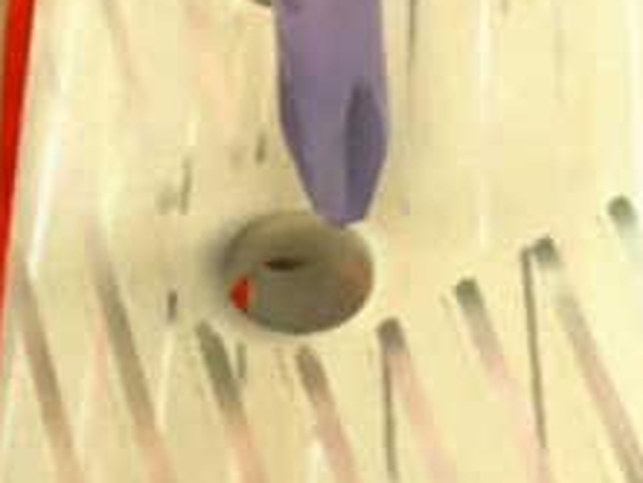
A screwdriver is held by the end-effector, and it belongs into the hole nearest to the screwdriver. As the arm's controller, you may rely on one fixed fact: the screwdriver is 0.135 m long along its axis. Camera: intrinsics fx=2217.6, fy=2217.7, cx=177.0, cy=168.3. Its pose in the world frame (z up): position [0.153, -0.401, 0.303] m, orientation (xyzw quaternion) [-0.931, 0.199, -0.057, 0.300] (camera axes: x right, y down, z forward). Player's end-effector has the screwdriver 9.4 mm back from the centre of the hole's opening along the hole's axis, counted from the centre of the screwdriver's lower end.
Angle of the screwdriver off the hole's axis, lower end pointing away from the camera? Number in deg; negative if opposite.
-5
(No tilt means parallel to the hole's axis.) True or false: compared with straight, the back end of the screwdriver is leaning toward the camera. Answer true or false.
false
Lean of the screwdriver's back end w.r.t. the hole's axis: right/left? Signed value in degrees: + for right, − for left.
-6
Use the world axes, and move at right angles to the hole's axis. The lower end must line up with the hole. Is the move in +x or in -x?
-x
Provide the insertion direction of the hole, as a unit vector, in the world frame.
[0.00, 0.00, -1.00]
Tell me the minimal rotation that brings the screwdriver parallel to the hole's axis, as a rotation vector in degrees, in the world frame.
[7, 3, 0]
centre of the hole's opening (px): (299, 269)
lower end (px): (341, 213)
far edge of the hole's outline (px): (304, 207)
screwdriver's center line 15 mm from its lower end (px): (334, 107)
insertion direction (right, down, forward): [0.01, 0.58, 0.81]
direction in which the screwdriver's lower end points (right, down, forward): [0.10, 0.65, 0.75]
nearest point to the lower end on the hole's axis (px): (302, 214)
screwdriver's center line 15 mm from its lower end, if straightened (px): (349, 118)
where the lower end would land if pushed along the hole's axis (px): (337, 268)
